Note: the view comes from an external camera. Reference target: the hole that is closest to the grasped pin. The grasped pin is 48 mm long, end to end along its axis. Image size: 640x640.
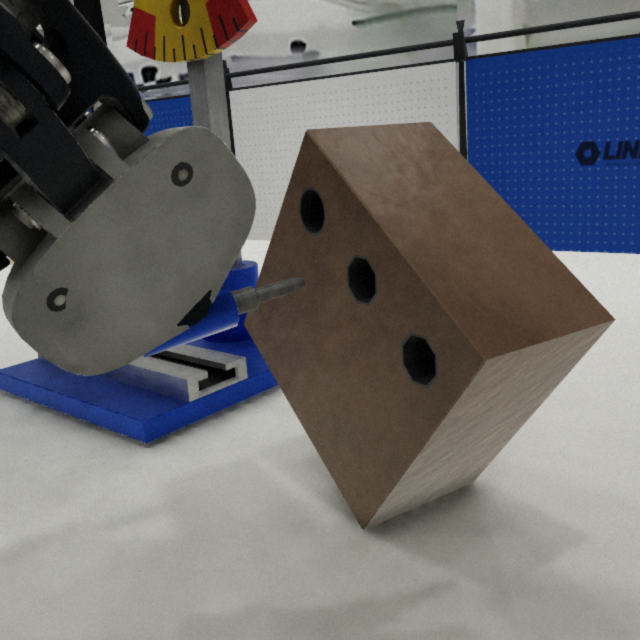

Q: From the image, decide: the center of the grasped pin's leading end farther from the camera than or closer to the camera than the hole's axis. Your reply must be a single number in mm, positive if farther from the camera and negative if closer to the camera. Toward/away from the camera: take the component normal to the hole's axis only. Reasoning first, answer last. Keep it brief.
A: Leading end at [302, 281], hole at [361, 280]
Gap along the axis ≈ 14.3 mm
Pushed straight in, it lands at [344, 273]
Its miss has a component of 15.2 px farther from the camera
Scale that way ≈ 2.0 px/mm
Offset = 15.2 / 2.0 = 7.6 mm
Answer: +7.6

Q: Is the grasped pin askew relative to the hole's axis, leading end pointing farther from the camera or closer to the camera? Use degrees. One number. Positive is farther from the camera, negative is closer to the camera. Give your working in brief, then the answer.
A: If it were straight, the grasped pin would be seen about 59° from end-on
It's seen about 67° from end-on
Its tail end leans 67 - 59 = 8° farther from the camera, so its leading end points closer to the camera
Answer: -8
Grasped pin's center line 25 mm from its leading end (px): [220, 308]
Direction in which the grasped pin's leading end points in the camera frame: [0.87, -0.31, 0.40]
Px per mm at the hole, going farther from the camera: 2.1
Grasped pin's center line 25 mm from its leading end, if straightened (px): [221, 297]
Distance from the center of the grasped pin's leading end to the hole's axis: 8.1 mm
